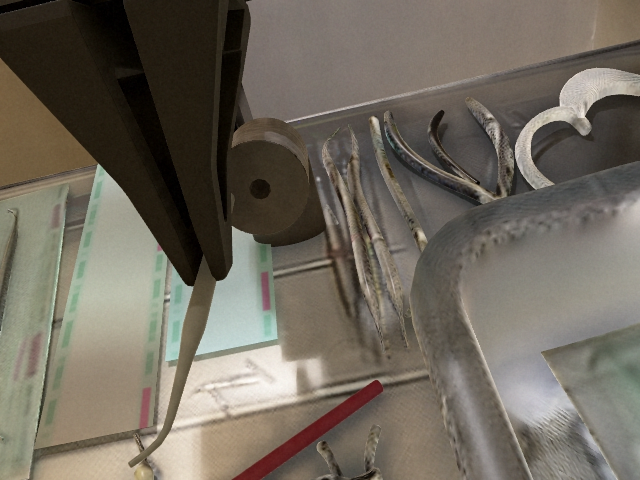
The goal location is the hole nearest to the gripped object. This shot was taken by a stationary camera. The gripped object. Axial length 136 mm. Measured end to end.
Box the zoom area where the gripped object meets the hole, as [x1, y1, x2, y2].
[170, 150, 310, 290]
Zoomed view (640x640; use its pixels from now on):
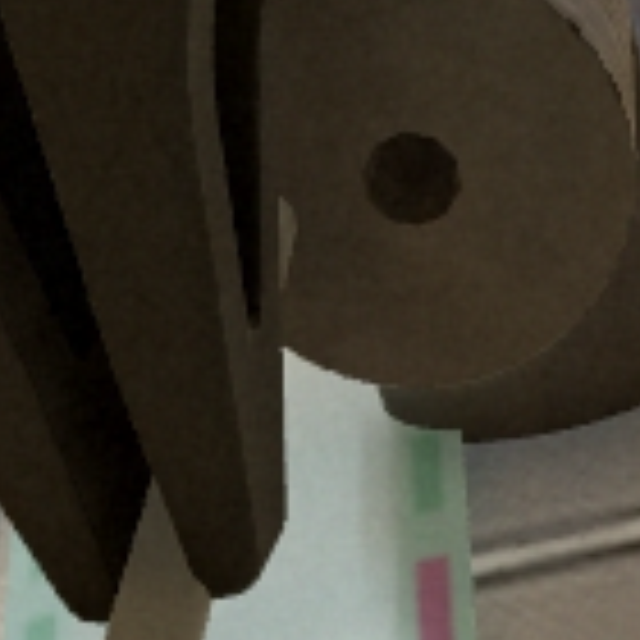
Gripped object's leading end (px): (263, 218)
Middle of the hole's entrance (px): (411, 179)
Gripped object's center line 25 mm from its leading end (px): (233, 334)
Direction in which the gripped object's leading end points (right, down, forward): [-0.04, -0.40, 0.92]
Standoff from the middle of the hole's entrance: 1.9 mm
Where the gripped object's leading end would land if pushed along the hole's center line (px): (266, 212)
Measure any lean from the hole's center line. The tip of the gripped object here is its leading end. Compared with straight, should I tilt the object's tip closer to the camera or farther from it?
Farther from the camera.
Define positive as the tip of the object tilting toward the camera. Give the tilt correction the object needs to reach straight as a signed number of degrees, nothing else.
-3
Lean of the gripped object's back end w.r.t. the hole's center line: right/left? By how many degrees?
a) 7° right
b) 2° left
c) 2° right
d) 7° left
c
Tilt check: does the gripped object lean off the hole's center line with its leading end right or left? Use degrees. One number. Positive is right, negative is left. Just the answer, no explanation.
-2
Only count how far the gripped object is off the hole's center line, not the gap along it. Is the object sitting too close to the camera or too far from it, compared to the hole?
Too far
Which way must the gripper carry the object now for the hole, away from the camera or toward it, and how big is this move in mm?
Toward the camera, 6.4 mm.
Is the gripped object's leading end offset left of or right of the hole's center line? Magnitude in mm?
10.3 mm left
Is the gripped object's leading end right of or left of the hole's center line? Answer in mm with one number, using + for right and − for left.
-10.3
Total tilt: 3°
